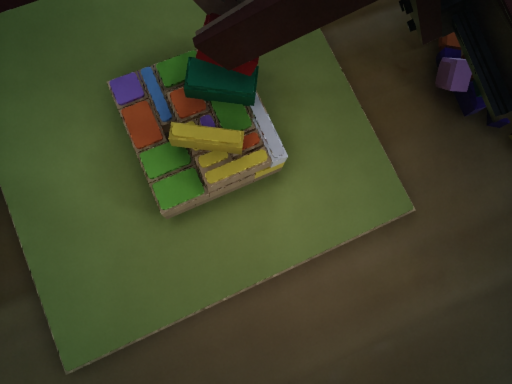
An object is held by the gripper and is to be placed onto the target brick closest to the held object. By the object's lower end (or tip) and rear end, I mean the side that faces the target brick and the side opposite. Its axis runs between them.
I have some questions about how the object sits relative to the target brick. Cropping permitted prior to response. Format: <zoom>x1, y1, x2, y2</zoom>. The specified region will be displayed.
<zoom>150, 0, 290, 140</zoom>
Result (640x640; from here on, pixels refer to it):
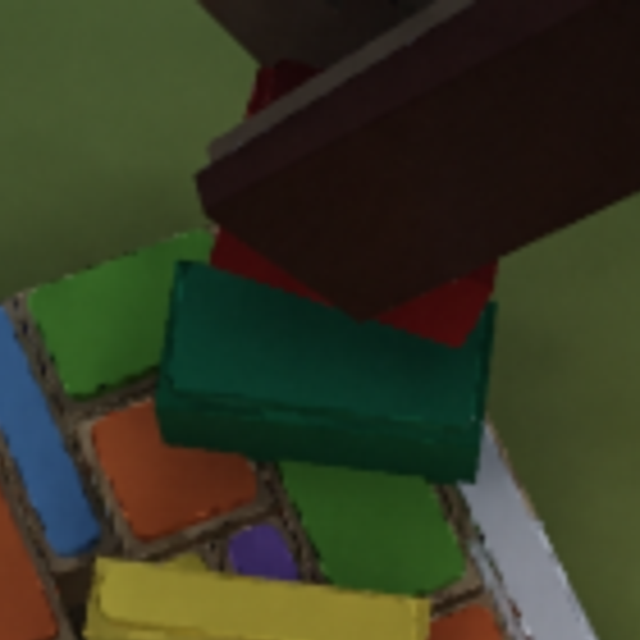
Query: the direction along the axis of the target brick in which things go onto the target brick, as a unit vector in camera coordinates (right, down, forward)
[-0.07, 0.20, 0.98]
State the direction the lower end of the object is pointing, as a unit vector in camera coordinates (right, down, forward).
[-0.32, 0.28, 0.91]
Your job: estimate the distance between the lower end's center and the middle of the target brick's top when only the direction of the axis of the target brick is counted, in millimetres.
9.8 mm
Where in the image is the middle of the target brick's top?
(327, 342)
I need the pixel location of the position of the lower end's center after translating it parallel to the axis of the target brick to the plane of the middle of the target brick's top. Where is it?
(351, 293)
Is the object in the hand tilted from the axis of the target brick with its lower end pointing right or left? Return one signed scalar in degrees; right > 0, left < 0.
-15
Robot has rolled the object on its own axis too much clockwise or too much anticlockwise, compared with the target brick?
clockwise
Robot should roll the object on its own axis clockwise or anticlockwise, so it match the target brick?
anticlockwise
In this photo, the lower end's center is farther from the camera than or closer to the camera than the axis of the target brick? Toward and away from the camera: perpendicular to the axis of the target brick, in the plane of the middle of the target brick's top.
Farther
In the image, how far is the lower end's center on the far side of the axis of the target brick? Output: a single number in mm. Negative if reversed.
5.2
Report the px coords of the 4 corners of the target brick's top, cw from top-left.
(182, 258), (487, 297), (473, 428), (162, 389)
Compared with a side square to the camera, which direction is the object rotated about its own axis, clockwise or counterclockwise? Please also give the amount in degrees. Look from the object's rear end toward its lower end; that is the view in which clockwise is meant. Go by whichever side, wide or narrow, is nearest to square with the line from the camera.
Counterclockwise, 8°
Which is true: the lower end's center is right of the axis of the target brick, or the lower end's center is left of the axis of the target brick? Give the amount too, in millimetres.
Right, 2.5 mm
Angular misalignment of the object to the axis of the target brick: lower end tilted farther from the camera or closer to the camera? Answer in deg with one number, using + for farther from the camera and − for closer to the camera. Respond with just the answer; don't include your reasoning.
-5
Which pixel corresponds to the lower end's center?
(351, 237)
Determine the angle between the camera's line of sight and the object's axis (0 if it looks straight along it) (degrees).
39°
